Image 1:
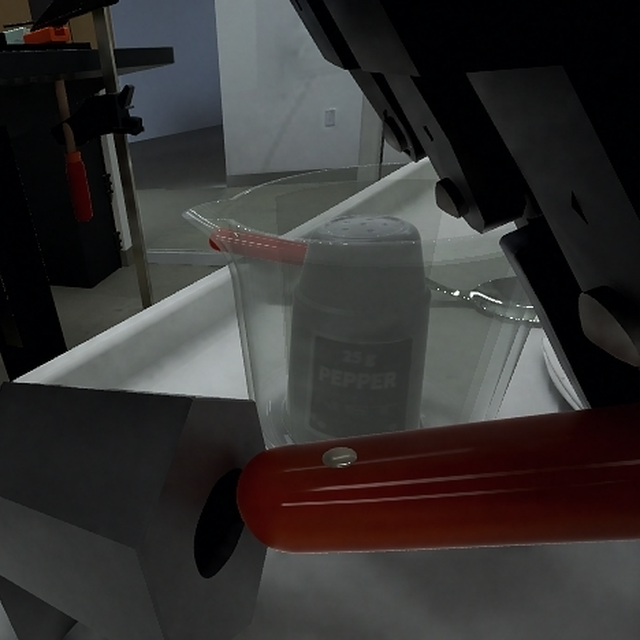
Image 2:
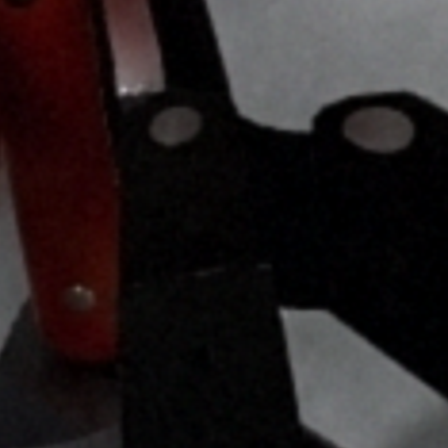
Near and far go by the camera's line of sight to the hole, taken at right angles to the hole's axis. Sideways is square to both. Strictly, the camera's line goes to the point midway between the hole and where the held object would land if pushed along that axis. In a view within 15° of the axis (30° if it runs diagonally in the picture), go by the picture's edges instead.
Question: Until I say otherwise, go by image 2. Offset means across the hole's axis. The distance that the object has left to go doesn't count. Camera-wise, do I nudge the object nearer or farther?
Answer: farther
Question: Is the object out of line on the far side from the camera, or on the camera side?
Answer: On the camera side, 1 mm.
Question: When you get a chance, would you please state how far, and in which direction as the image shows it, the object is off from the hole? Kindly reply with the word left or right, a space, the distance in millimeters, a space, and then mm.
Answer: left 4 mm
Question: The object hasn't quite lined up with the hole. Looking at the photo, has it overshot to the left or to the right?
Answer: It has overshot to the left.
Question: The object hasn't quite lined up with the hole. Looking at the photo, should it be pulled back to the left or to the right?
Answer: It should be pulled back to the right.
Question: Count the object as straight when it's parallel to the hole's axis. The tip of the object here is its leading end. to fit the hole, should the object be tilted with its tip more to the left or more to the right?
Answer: left
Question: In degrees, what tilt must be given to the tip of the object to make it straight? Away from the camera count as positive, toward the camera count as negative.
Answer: -7°
